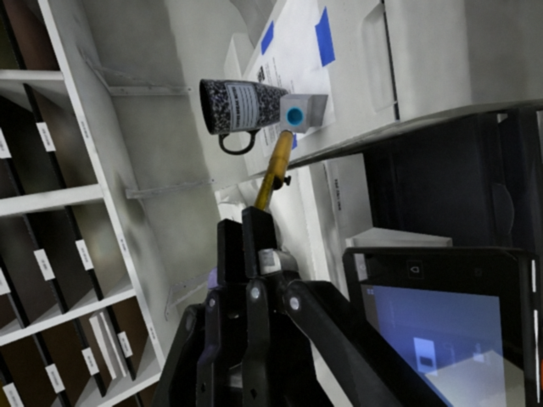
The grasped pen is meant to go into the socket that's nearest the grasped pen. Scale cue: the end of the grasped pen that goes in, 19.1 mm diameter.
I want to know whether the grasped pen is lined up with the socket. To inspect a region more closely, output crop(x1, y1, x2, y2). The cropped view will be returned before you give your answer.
crop(250, 70, 350, 170)
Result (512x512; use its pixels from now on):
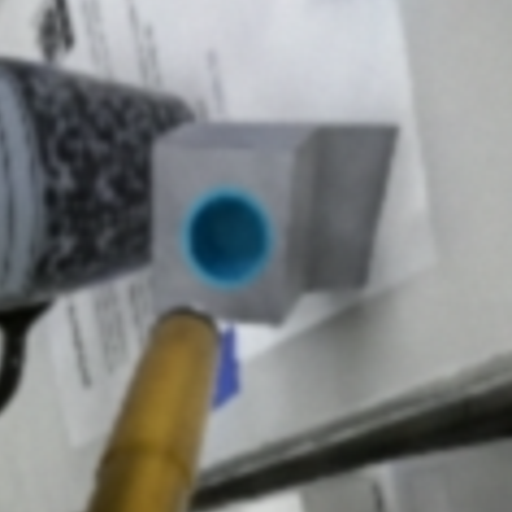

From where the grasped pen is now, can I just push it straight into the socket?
No. Tilt the grasped pen's tail end 11 degrees left, pivoting on its leading end. Move the grasped pen 12 mm up in the image. Then slide it straight in.
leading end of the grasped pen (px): [194, 314]
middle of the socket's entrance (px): [226, 239]
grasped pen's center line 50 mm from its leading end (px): [170, 396]
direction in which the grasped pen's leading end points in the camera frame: [0.18, -0.66, 0.73]
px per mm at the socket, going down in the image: 3.9

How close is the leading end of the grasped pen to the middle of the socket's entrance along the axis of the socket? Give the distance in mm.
Unclear from this far: probably 5 to 35 mm. A closer look would settle it.
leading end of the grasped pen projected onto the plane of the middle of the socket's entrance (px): [221, 283]
